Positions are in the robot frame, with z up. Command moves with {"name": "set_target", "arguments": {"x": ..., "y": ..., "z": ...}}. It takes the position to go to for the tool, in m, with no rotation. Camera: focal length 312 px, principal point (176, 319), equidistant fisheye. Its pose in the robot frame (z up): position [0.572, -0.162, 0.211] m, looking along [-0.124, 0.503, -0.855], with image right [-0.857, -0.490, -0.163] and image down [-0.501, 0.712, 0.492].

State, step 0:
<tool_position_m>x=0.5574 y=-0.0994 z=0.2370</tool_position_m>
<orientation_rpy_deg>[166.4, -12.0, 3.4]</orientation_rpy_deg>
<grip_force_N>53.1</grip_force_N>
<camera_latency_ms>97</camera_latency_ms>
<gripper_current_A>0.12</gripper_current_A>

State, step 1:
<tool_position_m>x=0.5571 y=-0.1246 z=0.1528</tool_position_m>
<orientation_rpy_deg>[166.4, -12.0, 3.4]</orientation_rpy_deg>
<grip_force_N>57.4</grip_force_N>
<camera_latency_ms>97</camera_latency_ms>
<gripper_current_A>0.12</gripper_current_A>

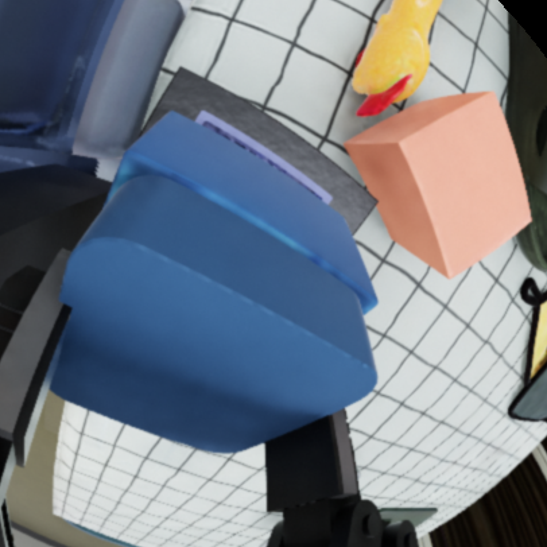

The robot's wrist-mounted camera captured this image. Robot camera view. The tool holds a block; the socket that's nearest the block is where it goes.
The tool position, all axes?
x=0.5571 y=-0.1246 z=0.1528
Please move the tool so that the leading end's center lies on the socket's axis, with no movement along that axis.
{"name": "set_target", "arguments": {"x": 0.5527, "y": -0.1263, "z": 0.1528}}
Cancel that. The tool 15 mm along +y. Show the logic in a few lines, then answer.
Now at x=0.5571 y=-0.1246 z=0.1528
Move by x=0.0000 y=0.0150 z=0.0000
x: 0.5571 + 0.0000 = 0.5571
y: -0.1246 + 0.0150 = -0.1096
z: 0.1528 + 0.0000 = 0.1528
=> {"name": "set_target", "arguments": {"x": 0.5571, "y": -0.1096, "z": 0.1528}}
